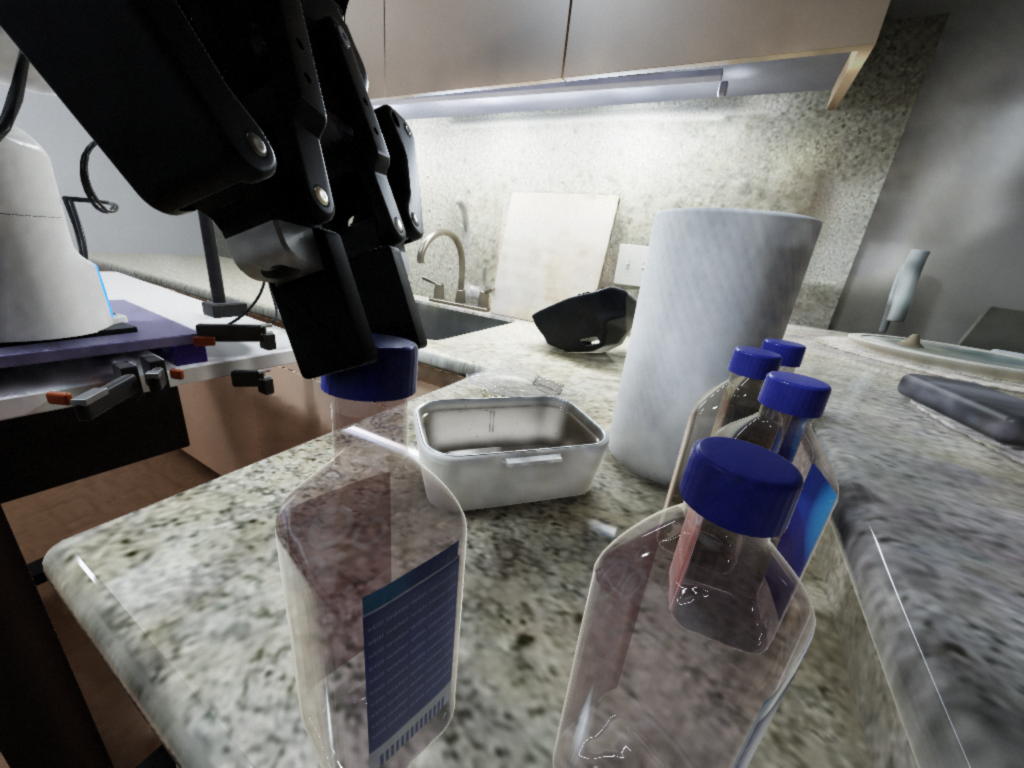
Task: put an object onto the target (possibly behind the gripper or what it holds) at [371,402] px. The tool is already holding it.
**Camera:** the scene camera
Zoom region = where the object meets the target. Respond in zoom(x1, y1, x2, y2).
zoom(290, 290, 440, 440)
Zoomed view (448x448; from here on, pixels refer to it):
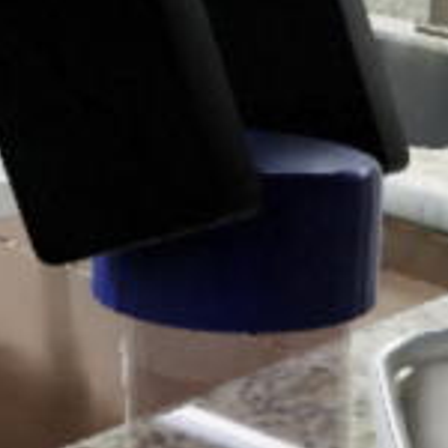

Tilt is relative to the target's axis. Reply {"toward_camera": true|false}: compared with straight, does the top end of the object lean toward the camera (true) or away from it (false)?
{"toward_camera": false}

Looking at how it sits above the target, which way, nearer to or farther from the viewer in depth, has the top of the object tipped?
Away from the viewer

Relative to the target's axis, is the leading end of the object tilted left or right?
Left

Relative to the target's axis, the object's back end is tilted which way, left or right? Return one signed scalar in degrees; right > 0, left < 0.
4

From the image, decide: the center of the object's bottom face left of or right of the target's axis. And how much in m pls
0.000 m

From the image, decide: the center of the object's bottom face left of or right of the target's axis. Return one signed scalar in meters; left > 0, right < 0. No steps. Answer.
0.000

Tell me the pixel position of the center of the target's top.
[241, 335]

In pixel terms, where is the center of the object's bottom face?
[240, 291]

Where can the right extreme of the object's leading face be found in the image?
[376, 295]

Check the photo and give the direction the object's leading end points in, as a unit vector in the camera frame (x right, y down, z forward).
[-0.14, 0.96, 0.25]

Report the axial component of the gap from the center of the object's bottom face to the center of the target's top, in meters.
0.006

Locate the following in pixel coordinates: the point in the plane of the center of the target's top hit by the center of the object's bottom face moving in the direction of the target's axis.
[241, 336]

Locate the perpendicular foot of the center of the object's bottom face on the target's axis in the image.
[240, 290]

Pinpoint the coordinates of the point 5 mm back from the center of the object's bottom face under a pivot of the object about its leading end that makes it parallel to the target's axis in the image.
[239, 250]
